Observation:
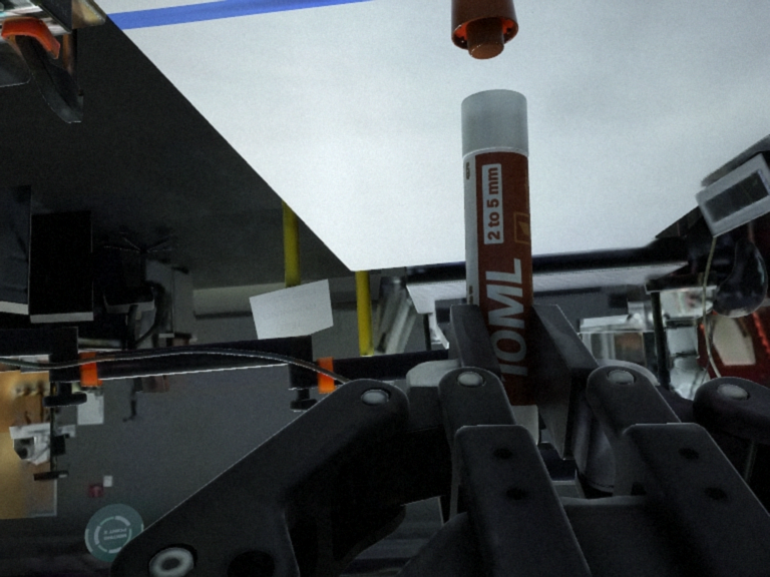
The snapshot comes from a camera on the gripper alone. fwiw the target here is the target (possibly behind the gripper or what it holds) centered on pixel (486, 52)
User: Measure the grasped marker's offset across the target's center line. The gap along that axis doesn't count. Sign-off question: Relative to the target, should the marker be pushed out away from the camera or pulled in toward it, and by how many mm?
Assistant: Out away from the camera, 3.6 mm
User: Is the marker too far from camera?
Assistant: No
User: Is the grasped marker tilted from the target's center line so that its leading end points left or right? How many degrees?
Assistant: 4 degrees right
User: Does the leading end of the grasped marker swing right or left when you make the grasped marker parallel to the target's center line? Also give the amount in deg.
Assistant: 4 degrees left
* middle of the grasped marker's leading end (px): [493, 102]
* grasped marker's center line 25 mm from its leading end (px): [496, 191]
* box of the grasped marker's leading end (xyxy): [461, 88, 526, 115]
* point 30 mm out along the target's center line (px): [496, 153]
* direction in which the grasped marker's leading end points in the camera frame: [-0.01, -0.99, 0.13]
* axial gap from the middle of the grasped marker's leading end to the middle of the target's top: 16.7 mm
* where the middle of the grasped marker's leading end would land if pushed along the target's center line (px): [487, 45]
